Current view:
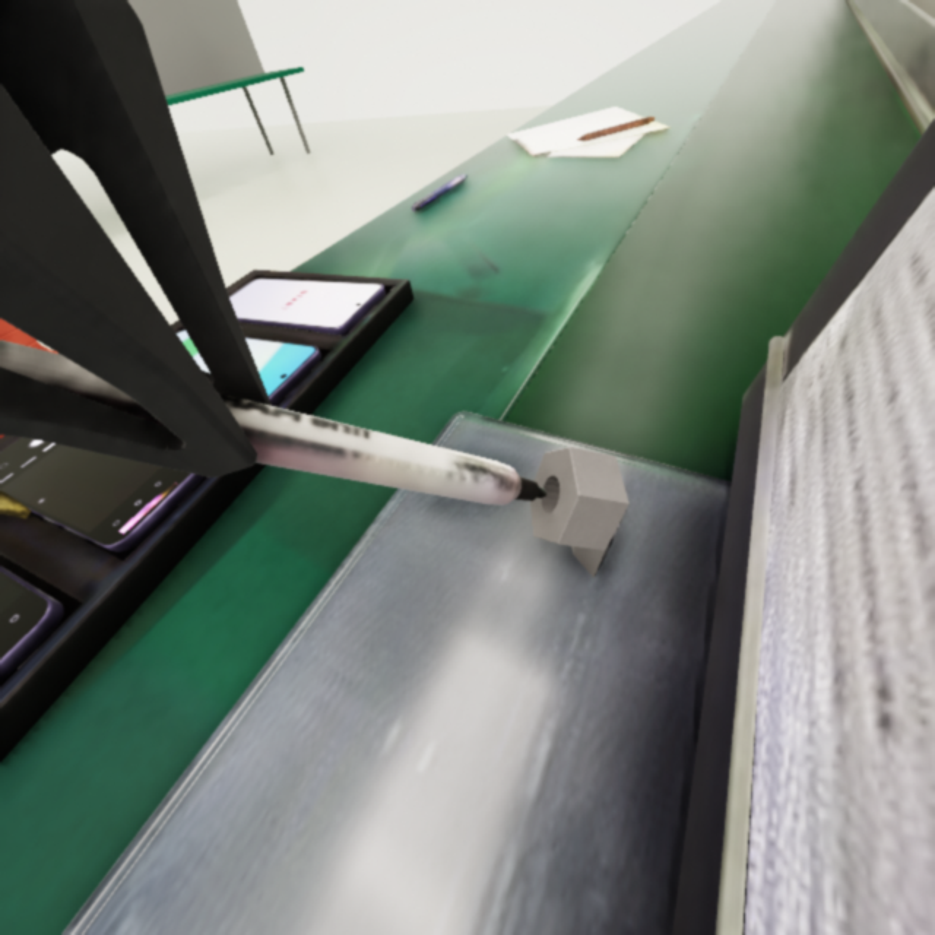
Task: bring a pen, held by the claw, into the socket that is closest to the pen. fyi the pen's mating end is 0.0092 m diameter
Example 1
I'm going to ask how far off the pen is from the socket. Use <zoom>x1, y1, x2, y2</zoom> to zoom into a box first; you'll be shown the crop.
<zoom>430, 410, 580, 560</zoom>
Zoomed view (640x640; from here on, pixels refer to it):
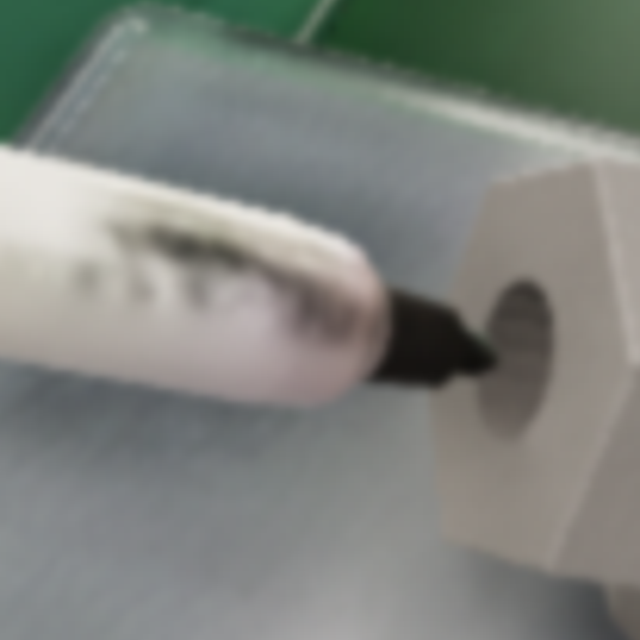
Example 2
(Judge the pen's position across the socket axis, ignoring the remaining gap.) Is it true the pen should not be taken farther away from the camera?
Yes
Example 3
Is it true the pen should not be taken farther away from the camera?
Yes
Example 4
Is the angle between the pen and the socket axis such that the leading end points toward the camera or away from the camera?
Away
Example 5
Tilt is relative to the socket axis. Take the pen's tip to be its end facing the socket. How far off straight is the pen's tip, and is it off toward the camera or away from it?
13°, away from the camera
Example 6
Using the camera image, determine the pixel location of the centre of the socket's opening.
(513, 360)
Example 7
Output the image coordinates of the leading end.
(492, 358)
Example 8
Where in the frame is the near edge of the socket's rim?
(552, 366)
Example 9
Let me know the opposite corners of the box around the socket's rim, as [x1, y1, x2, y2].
[476, 279, 554, 442]
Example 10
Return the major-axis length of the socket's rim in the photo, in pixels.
164 px
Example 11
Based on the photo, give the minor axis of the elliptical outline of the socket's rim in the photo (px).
74 px
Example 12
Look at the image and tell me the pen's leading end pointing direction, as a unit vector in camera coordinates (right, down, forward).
[0.88, 0.20, 0.44]
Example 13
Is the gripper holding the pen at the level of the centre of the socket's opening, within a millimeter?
Yes
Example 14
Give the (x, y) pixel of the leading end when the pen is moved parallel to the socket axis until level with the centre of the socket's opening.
(498, 359)
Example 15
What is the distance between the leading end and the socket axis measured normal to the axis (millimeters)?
3.1 mm
